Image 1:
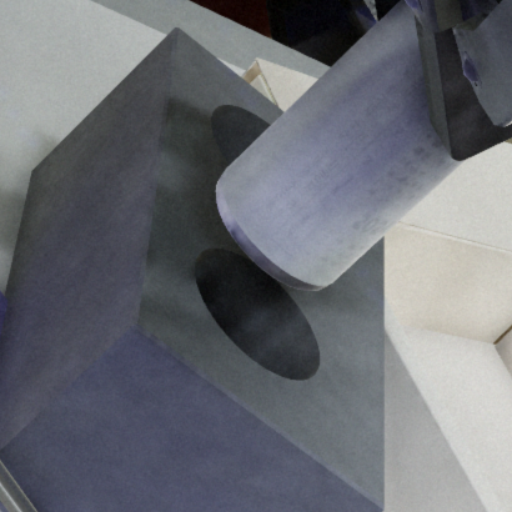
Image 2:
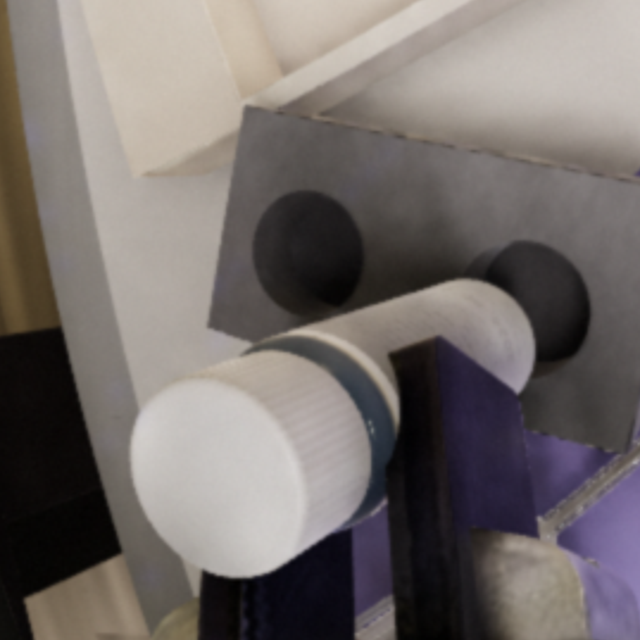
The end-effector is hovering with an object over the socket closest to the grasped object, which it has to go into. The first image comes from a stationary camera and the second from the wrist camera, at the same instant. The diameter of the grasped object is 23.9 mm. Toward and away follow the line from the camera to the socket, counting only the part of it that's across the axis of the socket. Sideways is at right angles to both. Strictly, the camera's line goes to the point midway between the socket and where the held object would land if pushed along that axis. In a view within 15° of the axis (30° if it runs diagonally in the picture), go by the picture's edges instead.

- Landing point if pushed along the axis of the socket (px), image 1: (229, 272)
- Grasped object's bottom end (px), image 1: (268, 236)

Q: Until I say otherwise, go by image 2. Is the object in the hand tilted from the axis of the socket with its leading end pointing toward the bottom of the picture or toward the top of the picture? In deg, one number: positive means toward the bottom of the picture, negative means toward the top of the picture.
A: 0
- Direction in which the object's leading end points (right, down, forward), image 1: [-0.68, 0.61, 0.40]
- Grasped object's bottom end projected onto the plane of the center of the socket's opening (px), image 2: (488, 335)
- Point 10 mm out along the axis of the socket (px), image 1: (301, 273)
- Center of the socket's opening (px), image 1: (258, 313)

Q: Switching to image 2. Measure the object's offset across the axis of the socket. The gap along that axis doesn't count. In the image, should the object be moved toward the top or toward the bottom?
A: Top

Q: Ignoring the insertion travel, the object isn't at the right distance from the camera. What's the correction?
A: Bring it closer to the camera.

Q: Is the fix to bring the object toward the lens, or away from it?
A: Toward the lens, 7.9 mm.
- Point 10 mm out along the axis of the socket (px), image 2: (505, 318)
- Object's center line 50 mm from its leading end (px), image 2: (342, 415)
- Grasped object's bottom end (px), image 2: (472, 344)
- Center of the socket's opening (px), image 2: (521, 310)
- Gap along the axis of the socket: 0.91 cm
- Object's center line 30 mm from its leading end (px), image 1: (401, 111)

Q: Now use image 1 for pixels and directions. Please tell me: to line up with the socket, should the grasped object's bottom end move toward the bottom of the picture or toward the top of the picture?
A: Down
